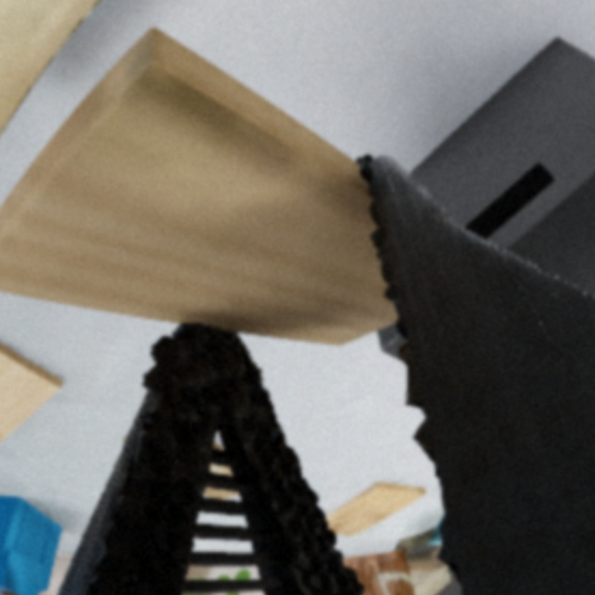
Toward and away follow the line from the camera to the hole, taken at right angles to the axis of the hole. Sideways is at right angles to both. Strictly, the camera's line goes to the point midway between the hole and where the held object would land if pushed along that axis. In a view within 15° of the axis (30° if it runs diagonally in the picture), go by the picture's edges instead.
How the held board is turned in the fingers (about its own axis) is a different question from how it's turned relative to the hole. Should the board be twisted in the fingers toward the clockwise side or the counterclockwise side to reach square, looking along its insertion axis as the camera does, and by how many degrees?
the counterclockwise side, 11 degrees
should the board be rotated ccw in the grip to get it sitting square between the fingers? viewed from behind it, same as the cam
yes
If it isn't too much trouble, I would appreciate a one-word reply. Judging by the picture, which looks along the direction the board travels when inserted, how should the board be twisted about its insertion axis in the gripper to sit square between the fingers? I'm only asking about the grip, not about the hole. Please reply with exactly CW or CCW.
CCW
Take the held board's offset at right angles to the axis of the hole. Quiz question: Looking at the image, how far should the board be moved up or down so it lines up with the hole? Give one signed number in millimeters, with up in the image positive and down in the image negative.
+28 mm
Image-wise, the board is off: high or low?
Low
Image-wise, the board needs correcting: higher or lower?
Higher
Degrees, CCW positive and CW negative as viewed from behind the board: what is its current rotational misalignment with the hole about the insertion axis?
-11°
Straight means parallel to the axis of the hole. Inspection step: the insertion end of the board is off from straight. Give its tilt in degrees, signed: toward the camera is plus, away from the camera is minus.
-26°
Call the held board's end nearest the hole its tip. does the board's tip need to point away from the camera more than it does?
no
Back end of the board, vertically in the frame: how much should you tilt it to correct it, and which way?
3°, up
